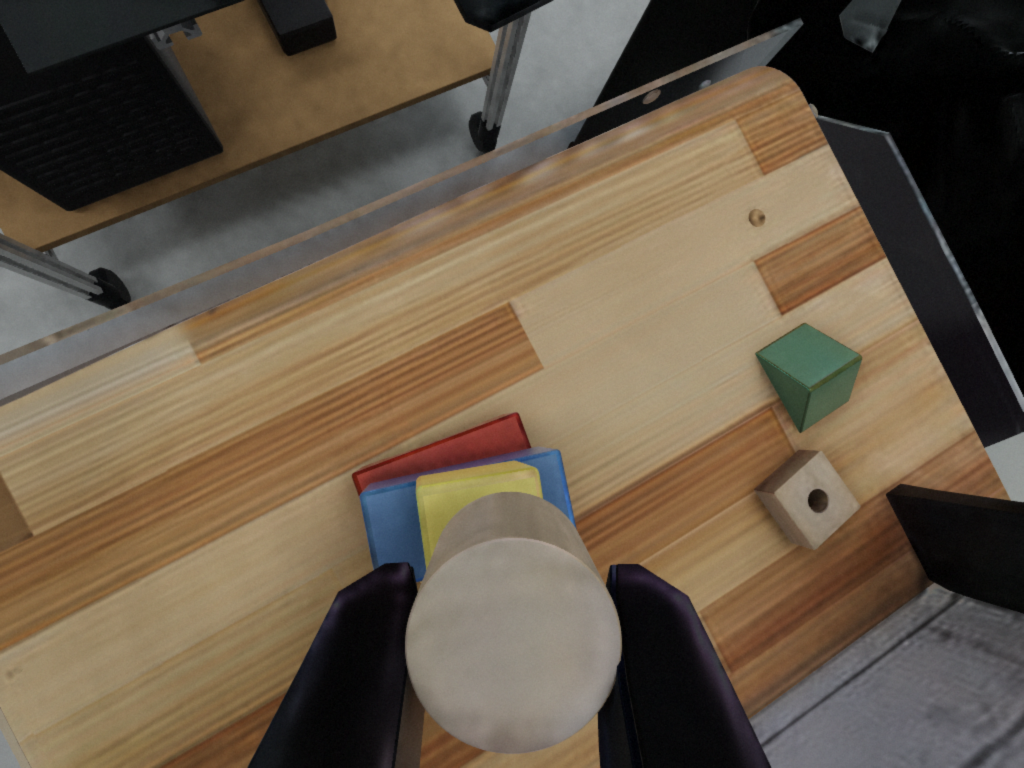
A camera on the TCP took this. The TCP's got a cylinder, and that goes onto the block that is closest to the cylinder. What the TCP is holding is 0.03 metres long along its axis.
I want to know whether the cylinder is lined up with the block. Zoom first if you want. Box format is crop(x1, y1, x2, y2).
crop(350, 400, 650, 700)
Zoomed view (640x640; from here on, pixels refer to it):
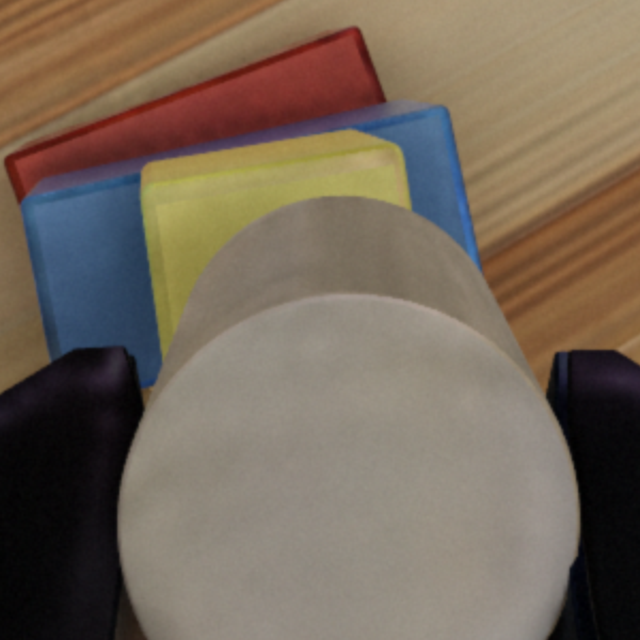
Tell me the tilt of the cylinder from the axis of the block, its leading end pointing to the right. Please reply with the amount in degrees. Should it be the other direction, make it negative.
8
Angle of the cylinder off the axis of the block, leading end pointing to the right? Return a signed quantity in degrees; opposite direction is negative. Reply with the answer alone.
8
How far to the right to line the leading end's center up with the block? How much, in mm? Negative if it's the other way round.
-0.5
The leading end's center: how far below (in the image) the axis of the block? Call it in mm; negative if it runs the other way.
-0.4
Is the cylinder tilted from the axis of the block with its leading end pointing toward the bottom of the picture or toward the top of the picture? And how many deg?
Up, 5°
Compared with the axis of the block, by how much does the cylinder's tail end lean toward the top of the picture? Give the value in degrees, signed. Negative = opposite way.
-5
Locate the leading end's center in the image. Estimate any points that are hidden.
[340, 357]
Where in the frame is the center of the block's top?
[292, 293]
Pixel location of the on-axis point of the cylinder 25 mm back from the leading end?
[347, 490]
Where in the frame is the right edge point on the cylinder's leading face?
[504, 358]
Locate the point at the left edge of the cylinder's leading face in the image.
[176, 356]
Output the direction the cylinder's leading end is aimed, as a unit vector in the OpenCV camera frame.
[-0.02, -0.01, 1.00]
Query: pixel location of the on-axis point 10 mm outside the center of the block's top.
[304, 313]
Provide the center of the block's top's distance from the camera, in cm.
13.4 cm
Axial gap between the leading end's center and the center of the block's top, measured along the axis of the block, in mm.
Can't tell exactly from nearly end-on: about 25 to 39 mm. A look from the side would help.
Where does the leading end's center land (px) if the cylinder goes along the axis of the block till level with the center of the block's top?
[297, 290]
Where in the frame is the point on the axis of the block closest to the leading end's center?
[334, 361]
